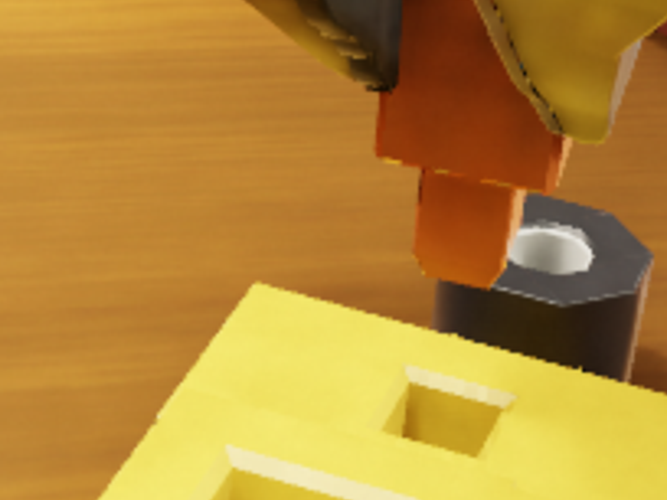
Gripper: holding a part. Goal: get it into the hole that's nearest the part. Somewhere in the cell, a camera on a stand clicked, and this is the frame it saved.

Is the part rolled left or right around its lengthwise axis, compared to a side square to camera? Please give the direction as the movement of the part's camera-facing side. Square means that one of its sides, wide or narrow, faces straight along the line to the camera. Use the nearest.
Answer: Left
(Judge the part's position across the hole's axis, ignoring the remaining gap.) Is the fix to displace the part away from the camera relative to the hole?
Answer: No
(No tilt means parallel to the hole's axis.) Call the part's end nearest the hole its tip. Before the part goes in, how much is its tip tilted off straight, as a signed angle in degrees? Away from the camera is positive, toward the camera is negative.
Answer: +3°
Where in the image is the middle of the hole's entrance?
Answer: (443, 411)
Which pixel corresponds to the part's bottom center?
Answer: (462, 266)
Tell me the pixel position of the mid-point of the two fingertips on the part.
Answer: (498, 35)
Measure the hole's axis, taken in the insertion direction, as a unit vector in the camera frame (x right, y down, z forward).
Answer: [-0.13, 0.77, 0.62]
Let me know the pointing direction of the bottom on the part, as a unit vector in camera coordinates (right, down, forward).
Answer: [-0.11, 0.74, 0.66]
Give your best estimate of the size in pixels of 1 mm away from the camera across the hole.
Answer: 6.5
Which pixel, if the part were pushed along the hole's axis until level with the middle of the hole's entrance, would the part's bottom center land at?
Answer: (446, 375)
